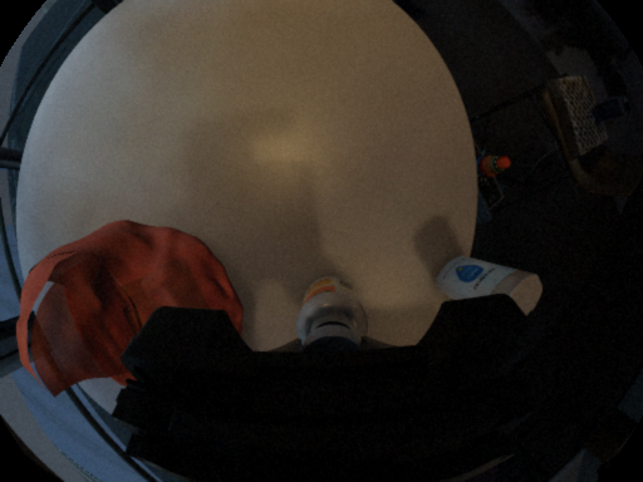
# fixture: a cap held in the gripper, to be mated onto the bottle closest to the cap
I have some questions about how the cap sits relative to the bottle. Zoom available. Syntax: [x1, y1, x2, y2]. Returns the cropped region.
[280, 310, 410, 440]
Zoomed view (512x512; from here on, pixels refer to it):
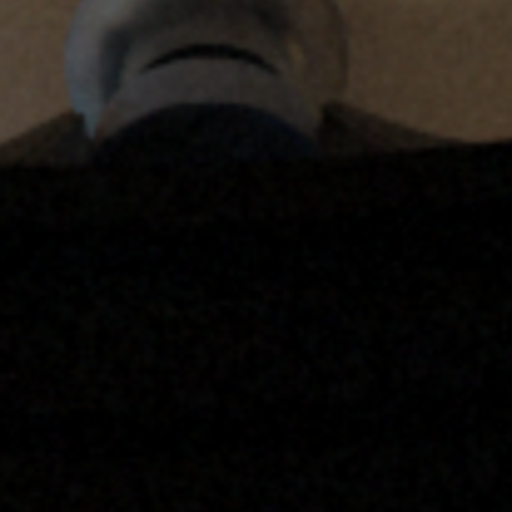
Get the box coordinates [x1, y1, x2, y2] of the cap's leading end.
[94, 57, 319, 234]
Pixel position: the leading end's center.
[206, 151]
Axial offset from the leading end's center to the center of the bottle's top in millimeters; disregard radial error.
6 mm
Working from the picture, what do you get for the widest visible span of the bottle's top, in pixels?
179 px
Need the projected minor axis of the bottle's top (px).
153 px
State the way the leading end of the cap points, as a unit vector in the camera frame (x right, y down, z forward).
[0.03, -0.19, 0.98]
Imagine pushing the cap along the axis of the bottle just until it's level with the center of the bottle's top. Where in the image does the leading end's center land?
[206, 136]
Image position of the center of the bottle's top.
[208, 124]
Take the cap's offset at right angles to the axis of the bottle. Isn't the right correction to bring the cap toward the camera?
Yes
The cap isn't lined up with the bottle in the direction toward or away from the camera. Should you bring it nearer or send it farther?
Nearer
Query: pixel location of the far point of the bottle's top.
[210, 198]
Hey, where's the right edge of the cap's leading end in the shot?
[319, 147]
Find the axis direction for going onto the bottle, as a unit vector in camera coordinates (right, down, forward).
[0.03, -0.07, 1.00]
